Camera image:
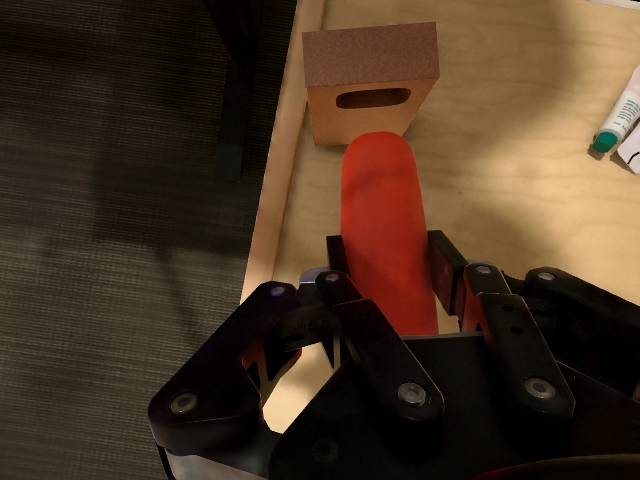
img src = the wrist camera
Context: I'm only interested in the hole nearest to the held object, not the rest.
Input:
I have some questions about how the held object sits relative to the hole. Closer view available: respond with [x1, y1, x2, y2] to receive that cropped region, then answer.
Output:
[260, 30, 610, 380]
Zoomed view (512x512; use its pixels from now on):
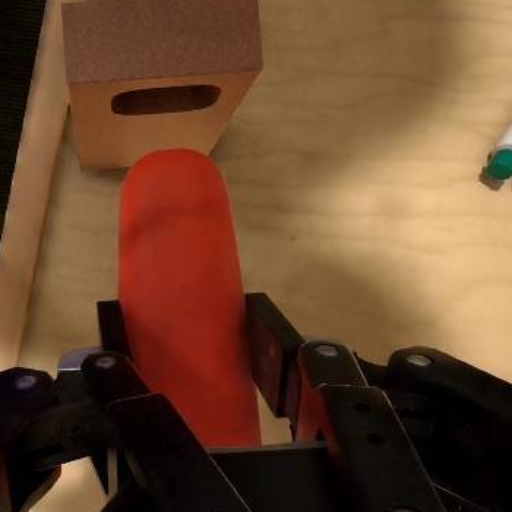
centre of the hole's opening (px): [164, 100]
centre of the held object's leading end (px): [168, 153]
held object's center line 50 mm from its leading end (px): [179, 307]
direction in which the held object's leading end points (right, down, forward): [-0.06, -1.00, 0.08]
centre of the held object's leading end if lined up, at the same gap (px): [168, 156]
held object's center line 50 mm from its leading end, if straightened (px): [179, 308]
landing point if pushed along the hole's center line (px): [164, 97]
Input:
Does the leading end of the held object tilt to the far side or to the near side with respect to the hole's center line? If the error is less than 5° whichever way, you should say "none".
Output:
none
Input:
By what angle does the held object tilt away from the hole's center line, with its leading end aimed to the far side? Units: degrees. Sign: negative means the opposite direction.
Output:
3
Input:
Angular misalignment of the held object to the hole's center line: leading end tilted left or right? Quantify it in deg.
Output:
0°
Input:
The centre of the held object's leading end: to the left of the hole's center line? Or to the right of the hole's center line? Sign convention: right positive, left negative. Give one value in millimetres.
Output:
0.1
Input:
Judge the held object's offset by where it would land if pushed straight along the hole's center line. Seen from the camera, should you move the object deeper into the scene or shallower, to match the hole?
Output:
Deeper
